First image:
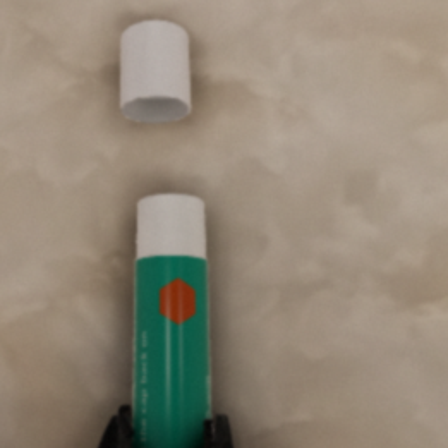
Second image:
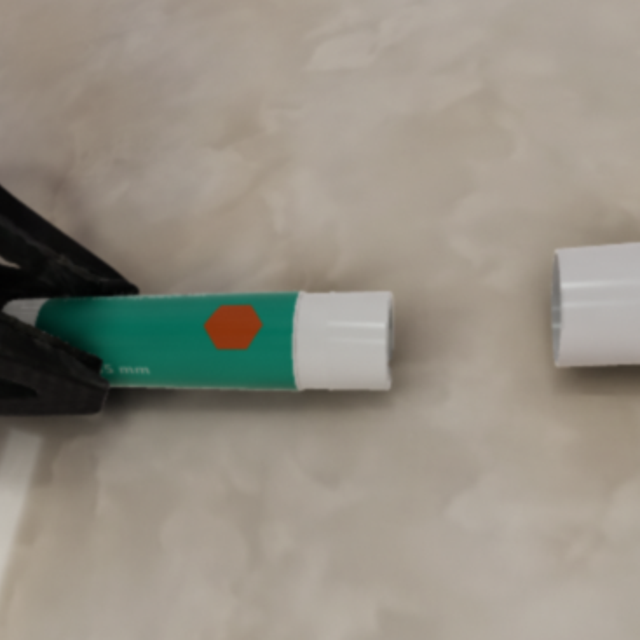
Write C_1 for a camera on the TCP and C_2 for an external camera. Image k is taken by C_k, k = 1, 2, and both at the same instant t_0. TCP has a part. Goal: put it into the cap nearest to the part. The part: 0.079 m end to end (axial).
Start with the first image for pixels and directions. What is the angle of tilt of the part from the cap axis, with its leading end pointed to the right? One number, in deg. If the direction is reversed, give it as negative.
1
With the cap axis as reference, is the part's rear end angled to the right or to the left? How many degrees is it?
left, 1°
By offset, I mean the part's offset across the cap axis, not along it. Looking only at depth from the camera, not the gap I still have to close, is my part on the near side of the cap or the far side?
It's on the far side.
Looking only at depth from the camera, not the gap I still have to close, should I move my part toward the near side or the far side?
Toward the near side.
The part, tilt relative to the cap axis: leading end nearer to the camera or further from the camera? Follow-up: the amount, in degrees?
further, 4°
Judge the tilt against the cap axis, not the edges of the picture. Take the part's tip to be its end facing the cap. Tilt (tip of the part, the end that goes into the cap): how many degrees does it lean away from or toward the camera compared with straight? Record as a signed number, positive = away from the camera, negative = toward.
4°
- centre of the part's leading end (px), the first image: (170, 203)
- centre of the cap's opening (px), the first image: (155, 110)
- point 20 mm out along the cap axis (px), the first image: (156, 180)
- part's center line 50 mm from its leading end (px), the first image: (171, 400)
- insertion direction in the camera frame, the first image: [-0.01, -0.98, 0.20]
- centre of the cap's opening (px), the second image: (556, 308)
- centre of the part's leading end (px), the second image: (391, 340)
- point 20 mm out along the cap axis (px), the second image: (425, 316)
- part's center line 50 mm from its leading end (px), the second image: (135, 341)
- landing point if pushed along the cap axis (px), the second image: (556, 333)
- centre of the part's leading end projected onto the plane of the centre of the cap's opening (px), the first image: (169, 112)
